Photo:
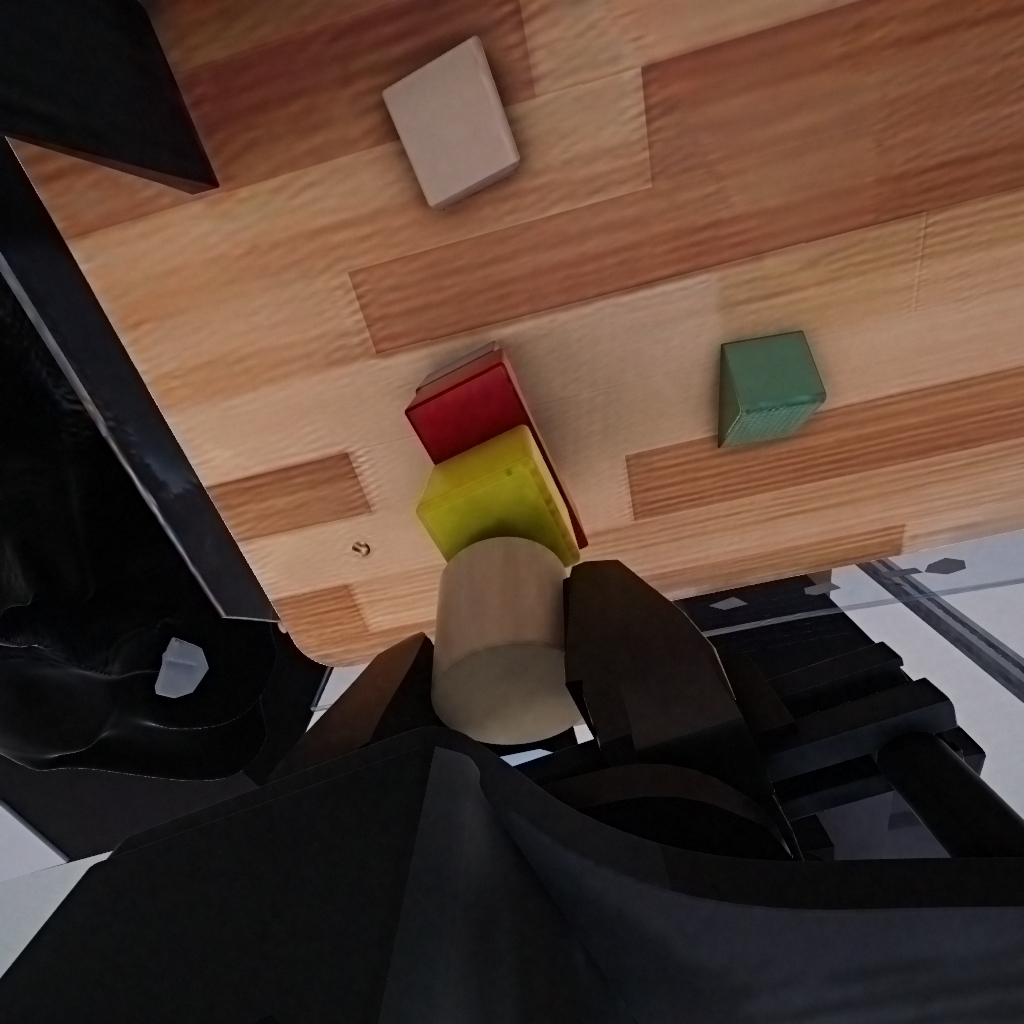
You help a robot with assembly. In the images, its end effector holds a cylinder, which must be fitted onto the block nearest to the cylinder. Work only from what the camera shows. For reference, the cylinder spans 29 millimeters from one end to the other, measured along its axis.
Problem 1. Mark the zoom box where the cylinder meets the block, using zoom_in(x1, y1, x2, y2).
zoom_in(330, 330, 740, 740)
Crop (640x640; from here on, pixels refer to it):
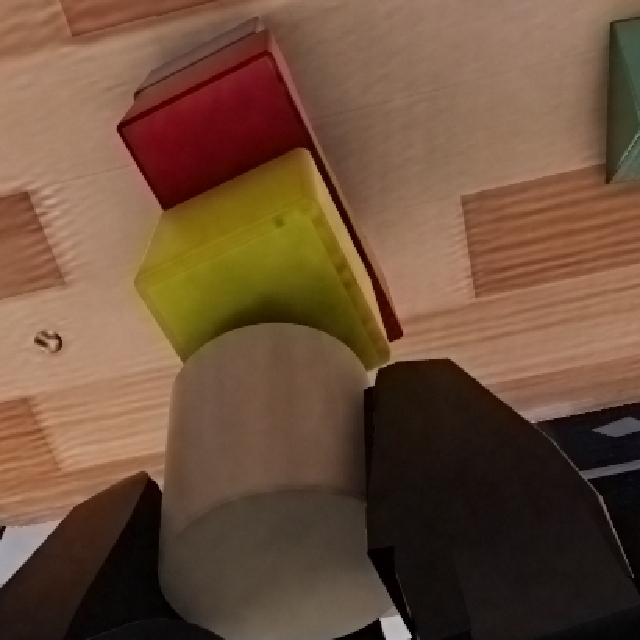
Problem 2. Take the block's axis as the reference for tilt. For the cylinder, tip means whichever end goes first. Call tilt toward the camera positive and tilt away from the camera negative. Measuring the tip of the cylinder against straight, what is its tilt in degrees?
+6°
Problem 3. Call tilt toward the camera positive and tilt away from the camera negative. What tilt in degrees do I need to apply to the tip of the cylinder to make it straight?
-6°
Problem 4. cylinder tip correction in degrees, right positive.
4
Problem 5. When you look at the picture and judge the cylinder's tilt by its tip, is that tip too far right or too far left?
The tip is too far left.
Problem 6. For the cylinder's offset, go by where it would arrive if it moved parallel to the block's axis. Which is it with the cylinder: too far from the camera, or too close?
Too far from the camera, 9.6 mm.
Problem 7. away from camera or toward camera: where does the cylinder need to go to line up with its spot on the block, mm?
toward camera, 9.6 mm
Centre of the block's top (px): [264, 326]
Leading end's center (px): [271, 402]
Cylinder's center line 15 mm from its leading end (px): [279, 481]
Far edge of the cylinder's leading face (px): [269, 474]
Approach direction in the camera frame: [-0.01, -0.44, 0.90]
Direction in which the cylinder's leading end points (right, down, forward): [-0.08, -0.54, 0.84]
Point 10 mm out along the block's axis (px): [263, 363]
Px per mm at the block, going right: 6.9
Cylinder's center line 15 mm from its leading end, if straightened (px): [270, 472]
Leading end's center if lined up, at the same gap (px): [264, 345]
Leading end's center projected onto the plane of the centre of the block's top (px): [271, 382]
